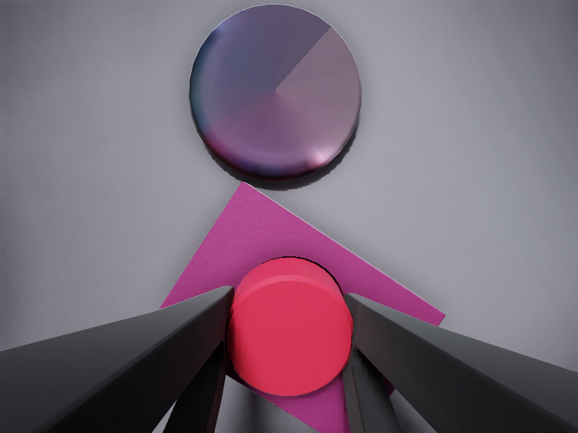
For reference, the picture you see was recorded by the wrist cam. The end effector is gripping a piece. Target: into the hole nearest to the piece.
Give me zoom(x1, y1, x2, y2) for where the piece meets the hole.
zoom(180, 220, 380, 420)
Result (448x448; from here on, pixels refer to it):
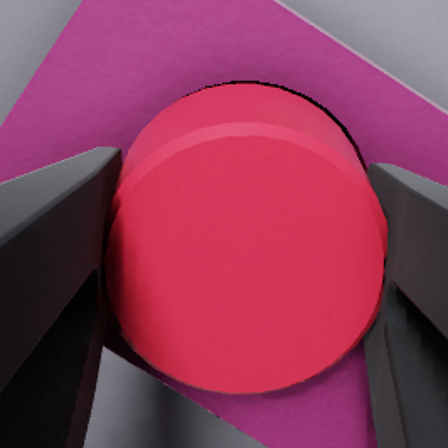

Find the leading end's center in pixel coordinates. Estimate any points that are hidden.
[241, 204]

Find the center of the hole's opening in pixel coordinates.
[245, 208]

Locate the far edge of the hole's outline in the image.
[253, 332]

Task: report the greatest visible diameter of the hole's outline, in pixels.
258 px

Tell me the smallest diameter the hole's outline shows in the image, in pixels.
249 px

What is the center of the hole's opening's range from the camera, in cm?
9.2 cm

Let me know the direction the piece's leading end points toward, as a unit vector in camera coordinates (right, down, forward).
[-0.03, -0.16, 0.99]

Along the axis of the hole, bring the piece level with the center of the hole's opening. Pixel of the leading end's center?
[241, 194]

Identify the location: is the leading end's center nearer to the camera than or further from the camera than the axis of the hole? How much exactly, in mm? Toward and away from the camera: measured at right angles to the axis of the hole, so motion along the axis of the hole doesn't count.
nearer, 1.7 mm

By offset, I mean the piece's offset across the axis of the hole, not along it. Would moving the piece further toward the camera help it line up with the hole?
No

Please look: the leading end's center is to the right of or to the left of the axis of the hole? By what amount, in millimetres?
left, 0.4 mm

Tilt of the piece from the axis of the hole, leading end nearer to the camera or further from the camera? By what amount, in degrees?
nearer, 5.9 degrees

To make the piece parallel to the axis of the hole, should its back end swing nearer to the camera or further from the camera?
nearer
